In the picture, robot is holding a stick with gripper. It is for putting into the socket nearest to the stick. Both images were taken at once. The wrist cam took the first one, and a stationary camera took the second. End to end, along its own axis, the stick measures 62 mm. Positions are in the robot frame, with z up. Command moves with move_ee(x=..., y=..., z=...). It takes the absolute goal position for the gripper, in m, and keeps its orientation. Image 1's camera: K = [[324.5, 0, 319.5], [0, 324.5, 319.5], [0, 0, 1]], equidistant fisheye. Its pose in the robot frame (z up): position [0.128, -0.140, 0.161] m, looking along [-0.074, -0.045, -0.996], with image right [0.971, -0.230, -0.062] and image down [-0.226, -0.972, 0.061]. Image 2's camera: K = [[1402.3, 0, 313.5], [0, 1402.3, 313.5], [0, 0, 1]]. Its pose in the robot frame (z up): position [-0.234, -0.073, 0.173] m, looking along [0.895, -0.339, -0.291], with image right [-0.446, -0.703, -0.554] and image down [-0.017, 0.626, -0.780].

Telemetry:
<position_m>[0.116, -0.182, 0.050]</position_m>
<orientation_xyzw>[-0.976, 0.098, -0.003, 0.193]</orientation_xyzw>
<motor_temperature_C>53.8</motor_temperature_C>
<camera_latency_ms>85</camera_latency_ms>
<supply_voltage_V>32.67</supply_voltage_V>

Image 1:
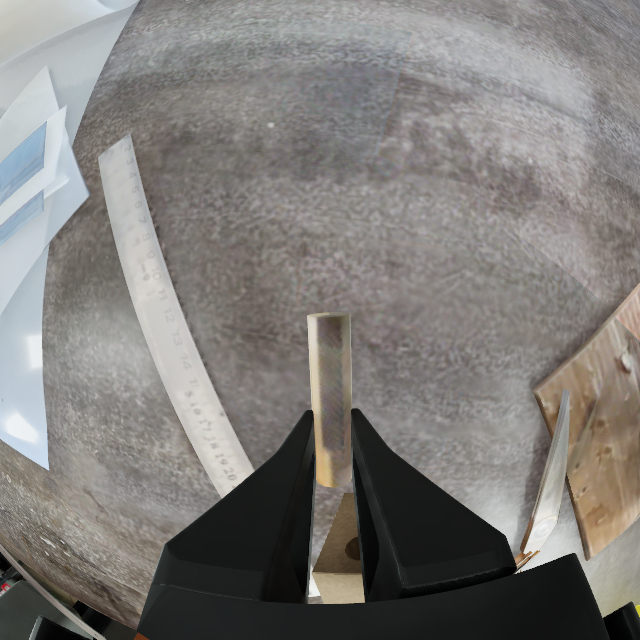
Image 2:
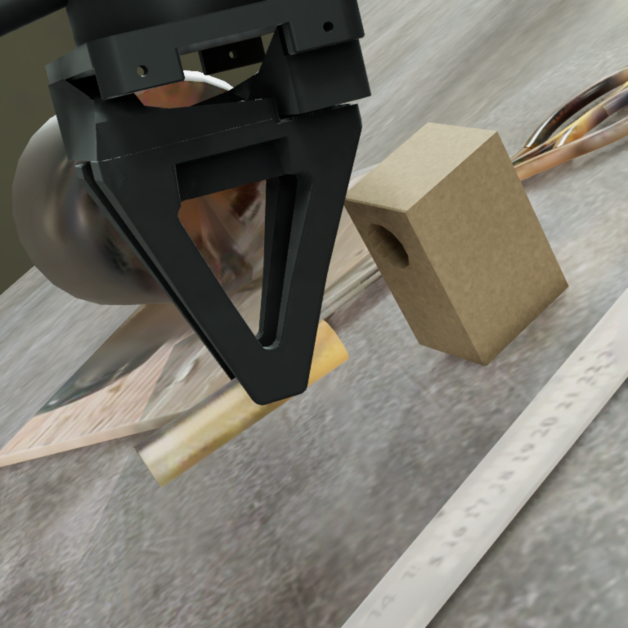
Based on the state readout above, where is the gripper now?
[0.116, -0.182, 0.050]

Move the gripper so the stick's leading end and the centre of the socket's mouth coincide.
move_ee(x=0.122, y=-0.214, z=0.058)

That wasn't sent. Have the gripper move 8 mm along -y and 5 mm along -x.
move_ee(x=0.111, y=-0.190, z=0.050)
